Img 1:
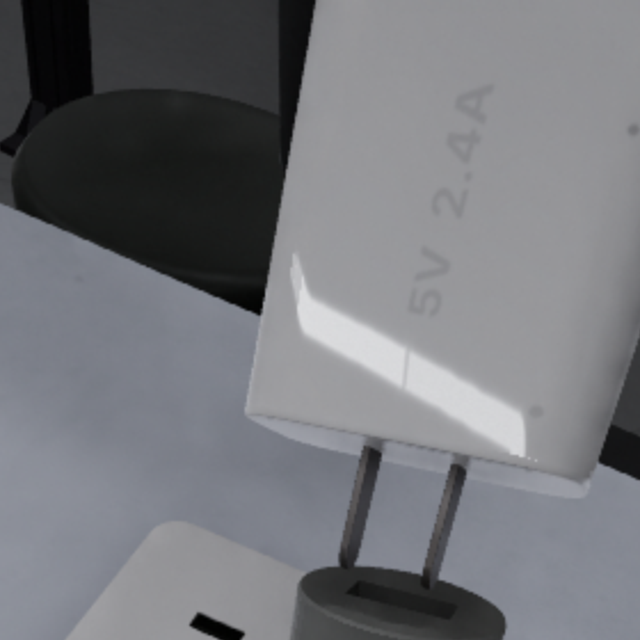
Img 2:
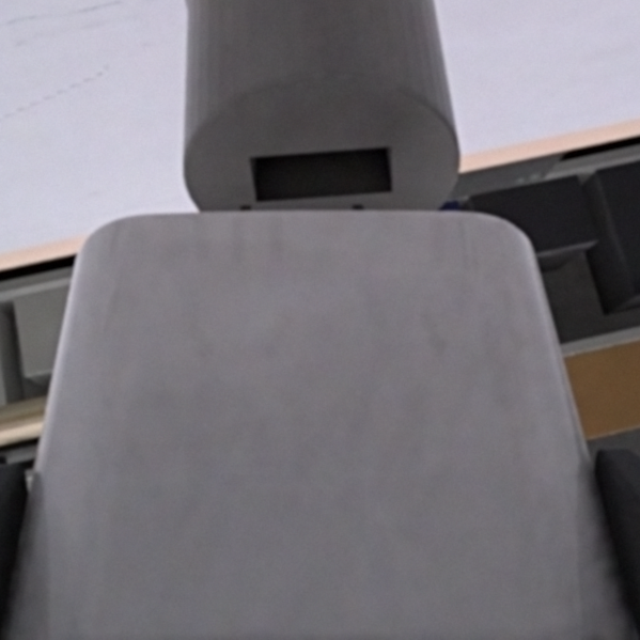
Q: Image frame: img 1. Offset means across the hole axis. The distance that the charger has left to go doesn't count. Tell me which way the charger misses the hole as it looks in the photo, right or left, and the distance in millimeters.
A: Left, 3 millimeters
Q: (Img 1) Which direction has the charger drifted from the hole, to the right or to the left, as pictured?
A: It has drifted to the left.
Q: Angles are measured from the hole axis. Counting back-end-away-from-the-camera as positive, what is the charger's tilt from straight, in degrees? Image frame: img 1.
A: 13.3 degrees
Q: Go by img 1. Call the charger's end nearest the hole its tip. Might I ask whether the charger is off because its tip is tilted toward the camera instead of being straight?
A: Yes
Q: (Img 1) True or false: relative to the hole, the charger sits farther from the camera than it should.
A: False
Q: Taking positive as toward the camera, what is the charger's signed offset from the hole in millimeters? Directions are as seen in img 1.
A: +3 mm
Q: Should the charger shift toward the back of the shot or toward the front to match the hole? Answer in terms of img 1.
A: Toward the back
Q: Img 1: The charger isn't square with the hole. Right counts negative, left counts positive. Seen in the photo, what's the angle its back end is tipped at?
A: -1.8°
